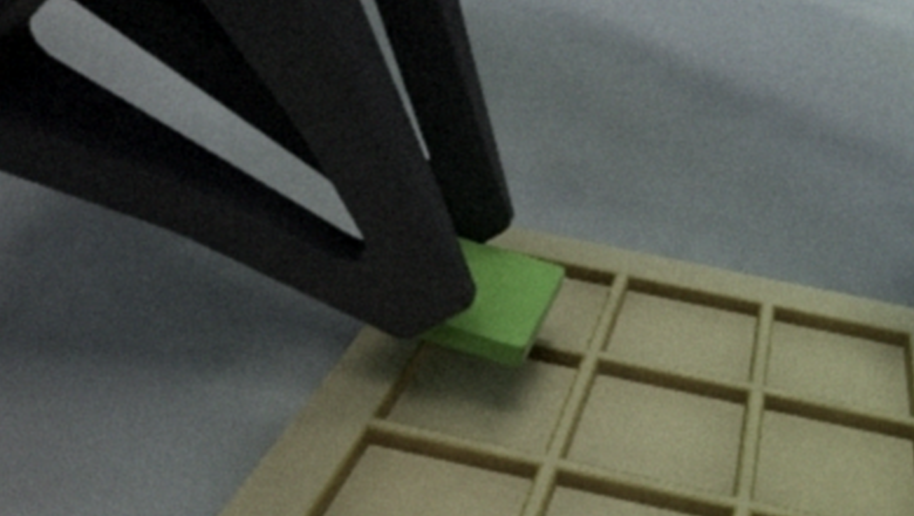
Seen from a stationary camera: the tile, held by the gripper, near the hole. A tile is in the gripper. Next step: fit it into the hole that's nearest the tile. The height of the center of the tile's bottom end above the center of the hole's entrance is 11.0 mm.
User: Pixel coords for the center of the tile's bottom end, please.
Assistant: [466, 302]
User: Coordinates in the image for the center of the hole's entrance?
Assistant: [486, 383]
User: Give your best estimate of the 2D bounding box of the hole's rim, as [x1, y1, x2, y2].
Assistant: [375, 323, 583, 453]
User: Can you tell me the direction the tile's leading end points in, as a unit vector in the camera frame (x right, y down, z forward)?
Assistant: [-0.23, 0.76, 0.60]
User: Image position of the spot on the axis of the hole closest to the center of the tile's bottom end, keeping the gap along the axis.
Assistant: [489, 325]
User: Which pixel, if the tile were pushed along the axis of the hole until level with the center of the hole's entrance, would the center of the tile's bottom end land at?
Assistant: [465, 359]
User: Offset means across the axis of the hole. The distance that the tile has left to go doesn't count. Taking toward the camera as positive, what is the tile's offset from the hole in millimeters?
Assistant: -6 mm
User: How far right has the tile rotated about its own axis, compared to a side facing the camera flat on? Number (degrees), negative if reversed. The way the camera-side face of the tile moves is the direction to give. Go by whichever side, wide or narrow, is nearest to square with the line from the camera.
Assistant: -14
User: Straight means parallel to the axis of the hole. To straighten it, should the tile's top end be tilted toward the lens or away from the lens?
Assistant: Away from the lens, 2 degrees.
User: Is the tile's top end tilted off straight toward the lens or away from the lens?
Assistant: Toward the lens, 2 degrees.
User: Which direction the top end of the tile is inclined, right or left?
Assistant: It is inclined to the right.
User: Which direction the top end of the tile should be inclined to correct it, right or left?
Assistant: It should be inclined to the left.
